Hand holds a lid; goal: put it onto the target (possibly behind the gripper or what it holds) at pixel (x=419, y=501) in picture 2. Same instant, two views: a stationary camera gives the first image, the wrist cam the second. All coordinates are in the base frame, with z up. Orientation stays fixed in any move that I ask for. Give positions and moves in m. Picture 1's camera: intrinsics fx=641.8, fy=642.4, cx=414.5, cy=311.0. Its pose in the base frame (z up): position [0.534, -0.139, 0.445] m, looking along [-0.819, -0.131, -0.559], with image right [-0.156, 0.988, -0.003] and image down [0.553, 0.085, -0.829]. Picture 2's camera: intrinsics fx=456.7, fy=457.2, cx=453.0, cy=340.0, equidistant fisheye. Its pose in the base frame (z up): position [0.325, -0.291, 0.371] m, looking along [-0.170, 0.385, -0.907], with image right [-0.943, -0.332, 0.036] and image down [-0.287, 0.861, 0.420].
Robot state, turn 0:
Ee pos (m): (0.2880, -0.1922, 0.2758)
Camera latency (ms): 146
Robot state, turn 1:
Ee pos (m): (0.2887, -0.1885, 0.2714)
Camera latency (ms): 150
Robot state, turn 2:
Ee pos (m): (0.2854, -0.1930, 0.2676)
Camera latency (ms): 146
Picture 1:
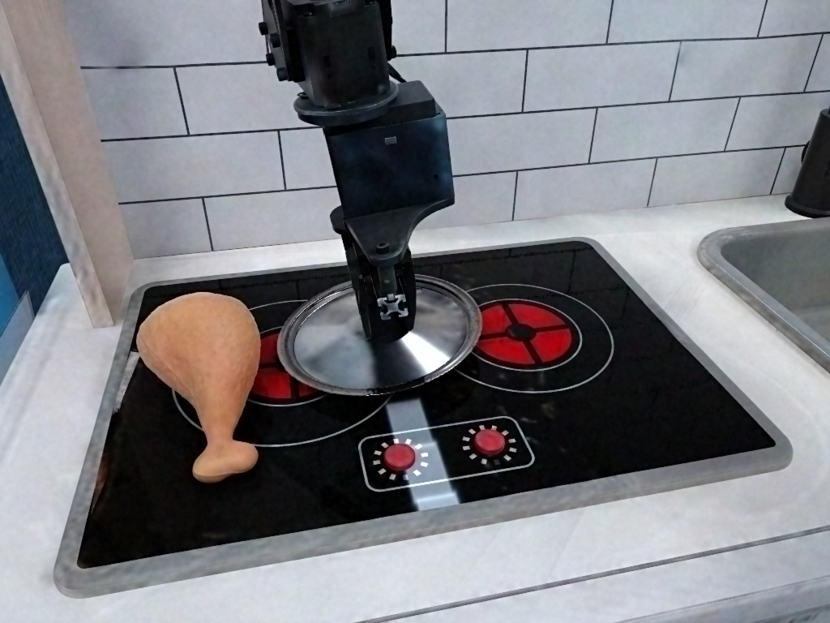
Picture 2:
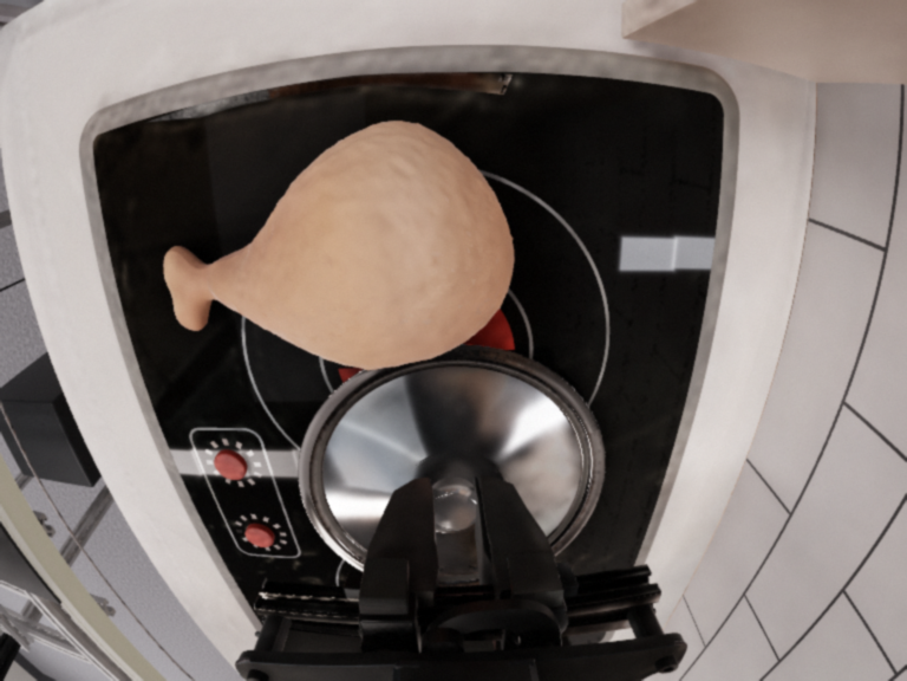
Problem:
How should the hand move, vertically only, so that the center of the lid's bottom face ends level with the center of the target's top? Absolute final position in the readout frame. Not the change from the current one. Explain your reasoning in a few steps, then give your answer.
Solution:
Now at (0.2854, -0.1930, 0.2676)
Move by (0.0000, 0.0000, -0.0059)
x: 0.2854 + 0.0000 = 0.2854
y: -0.1930 + 0.0000 = -0.1930
z: 0.2676 - 0.0059 = 0.2617
Answer: (0.2854, -0.1930, 0.2617)
